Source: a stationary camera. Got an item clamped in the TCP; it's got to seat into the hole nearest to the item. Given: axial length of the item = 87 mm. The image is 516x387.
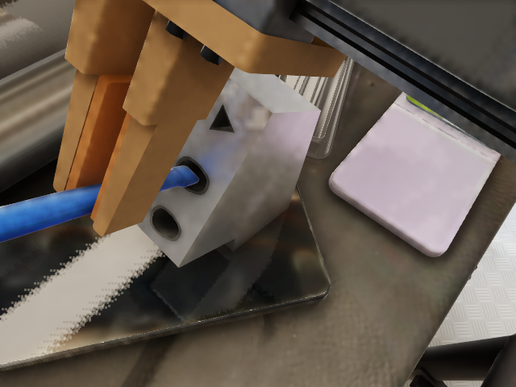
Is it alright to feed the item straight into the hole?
Yes. It's lined up and straight, so push it straight in.
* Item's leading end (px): (193, 173)
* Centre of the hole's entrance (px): (191, 176)
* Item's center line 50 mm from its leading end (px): (64, 207)
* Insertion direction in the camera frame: [0.48, -0.19, 0.85]
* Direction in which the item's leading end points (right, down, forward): [0.50, -0.21, 0.84]
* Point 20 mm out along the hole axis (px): (151, 186)
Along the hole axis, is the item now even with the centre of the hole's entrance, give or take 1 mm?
Yes
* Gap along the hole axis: 0.4 mm
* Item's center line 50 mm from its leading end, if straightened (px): (67, 203)
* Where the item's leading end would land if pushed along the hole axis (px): (193, 173)
